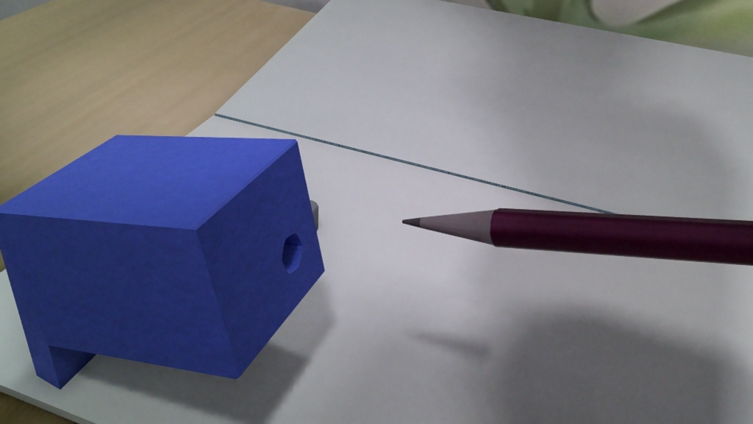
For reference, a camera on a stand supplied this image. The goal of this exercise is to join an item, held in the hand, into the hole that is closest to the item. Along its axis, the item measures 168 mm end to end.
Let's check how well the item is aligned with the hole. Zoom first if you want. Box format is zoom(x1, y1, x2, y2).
zoom(230, 110, 540, 420)
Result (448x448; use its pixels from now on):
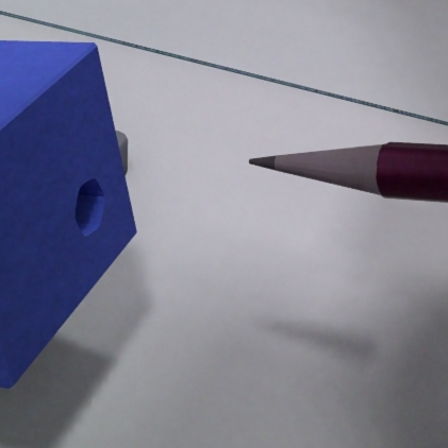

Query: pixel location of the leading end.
(249,161)

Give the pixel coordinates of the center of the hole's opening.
(89,207)

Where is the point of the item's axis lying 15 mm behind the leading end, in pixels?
(343,167)

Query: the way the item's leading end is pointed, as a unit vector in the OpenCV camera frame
[-0.91, -0.05, 0.41]

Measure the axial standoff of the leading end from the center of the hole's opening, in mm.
26.2

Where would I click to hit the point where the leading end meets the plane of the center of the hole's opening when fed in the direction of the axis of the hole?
(100,150)

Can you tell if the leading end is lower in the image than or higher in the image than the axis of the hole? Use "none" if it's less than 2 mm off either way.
higher

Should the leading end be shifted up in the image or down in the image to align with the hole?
down

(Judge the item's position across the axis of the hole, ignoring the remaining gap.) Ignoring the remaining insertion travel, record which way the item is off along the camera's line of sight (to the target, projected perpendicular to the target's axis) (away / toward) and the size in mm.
Away, 1.9 mm

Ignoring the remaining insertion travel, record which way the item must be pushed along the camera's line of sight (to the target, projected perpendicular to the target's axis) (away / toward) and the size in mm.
Toward, 1.9 mm

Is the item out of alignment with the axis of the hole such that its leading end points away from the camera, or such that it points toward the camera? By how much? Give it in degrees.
1° away
